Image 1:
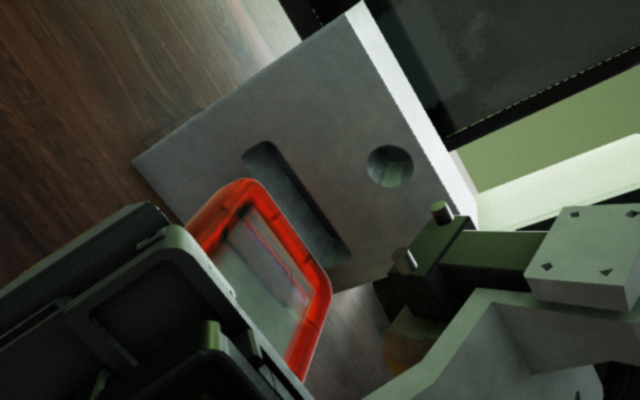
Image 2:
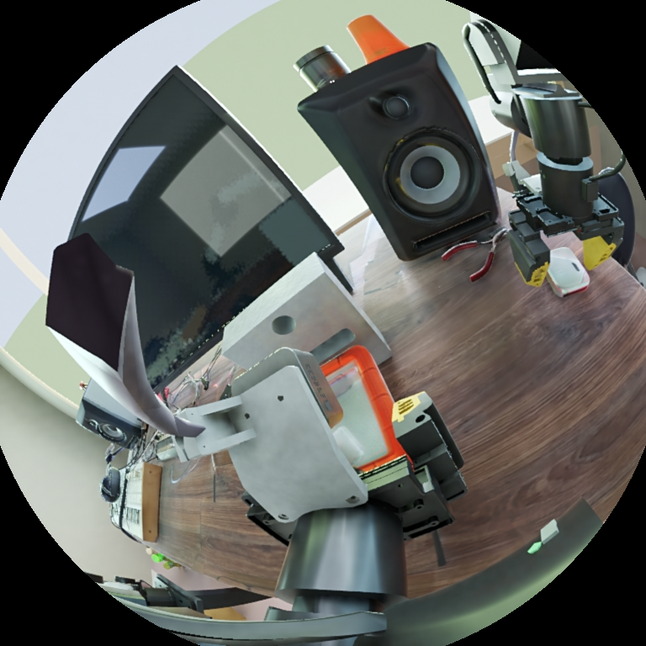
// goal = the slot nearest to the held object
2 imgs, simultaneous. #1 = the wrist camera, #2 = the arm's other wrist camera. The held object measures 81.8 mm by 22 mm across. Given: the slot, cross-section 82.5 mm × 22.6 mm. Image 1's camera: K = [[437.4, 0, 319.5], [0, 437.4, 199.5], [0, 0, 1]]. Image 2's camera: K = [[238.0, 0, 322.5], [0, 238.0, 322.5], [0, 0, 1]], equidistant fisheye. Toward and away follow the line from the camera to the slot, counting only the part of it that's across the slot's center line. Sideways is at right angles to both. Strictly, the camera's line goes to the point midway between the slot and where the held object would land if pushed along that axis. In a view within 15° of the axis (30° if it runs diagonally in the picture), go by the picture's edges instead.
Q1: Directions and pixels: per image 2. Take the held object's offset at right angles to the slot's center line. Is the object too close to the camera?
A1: No.
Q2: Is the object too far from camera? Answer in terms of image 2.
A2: Yes
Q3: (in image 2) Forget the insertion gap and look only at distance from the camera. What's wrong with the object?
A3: Too far from the camera.
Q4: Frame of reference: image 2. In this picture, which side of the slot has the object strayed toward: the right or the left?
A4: It has strayed toward the right.
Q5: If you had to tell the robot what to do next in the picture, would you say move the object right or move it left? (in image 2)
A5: I'd say move it left.
